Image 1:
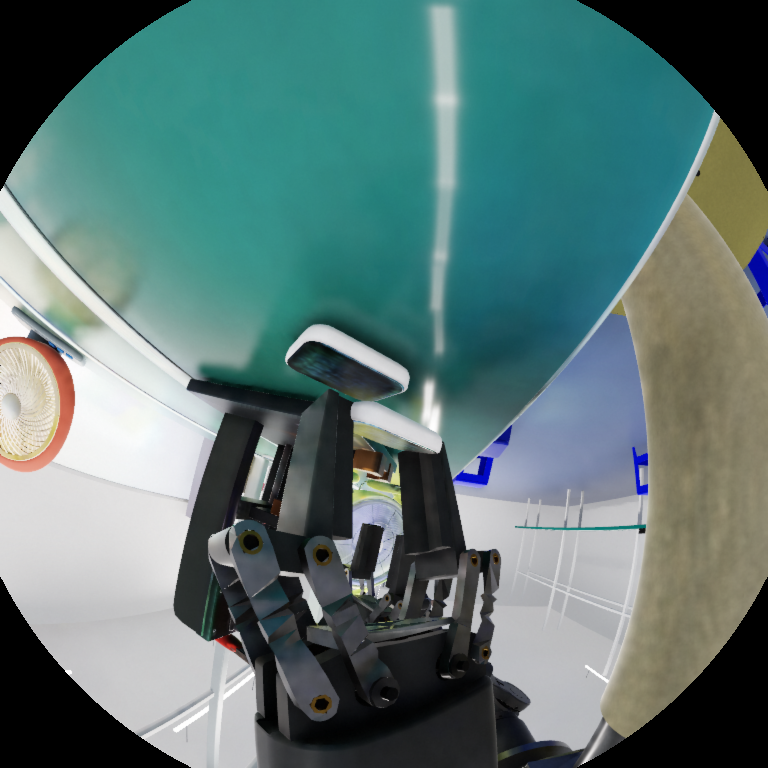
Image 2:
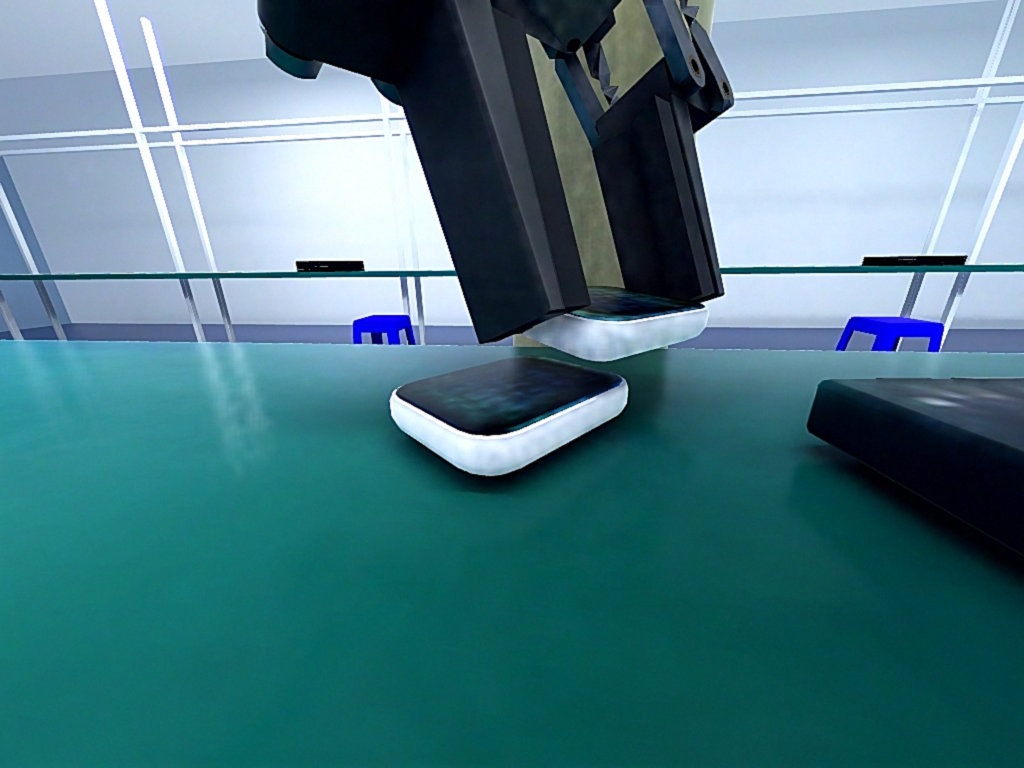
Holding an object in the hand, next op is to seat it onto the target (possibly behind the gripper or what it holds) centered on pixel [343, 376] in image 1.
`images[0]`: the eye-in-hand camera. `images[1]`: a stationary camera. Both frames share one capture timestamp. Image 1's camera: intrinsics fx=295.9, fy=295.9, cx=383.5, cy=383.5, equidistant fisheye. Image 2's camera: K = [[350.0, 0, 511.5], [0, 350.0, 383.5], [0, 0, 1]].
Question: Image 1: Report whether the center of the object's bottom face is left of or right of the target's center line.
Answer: right
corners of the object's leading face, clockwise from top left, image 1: (336, 400), (373, 397), (442, 431), (399, 429)

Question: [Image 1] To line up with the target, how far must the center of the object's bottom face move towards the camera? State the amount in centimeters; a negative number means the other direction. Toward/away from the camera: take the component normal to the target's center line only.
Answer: 1.59

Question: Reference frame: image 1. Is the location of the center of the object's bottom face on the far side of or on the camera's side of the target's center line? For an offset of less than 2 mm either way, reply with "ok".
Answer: far side
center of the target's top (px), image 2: (513, 382)
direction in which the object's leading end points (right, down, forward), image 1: [0.28, -0.91, 0.31]

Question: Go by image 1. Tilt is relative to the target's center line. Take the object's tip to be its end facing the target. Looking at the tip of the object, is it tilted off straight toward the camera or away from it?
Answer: Toward

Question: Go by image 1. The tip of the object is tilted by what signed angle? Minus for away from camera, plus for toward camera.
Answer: +6°

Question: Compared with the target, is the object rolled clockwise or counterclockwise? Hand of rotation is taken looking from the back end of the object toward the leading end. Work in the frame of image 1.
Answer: clockwise
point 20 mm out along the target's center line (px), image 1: (329, 421)
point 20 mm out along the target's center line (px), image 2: (512, 290)
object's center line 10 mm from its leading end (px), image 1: (382, 437)
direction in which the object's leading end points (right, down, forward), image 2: [-0.06, 0.92, 0.40]

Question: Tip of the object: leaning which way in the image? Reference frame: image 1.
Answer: Right

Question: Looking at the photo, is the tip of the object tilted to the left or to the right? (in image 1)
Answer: To the right.
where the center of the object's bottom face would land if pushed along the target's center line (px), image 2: (597, 361)
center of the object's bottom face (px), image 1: (388, 416)
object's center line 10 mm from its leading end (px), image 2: (605, 300)
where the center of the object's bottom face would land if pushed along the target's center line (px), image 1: (391, 403)
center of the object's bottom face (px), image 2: (599, 338)
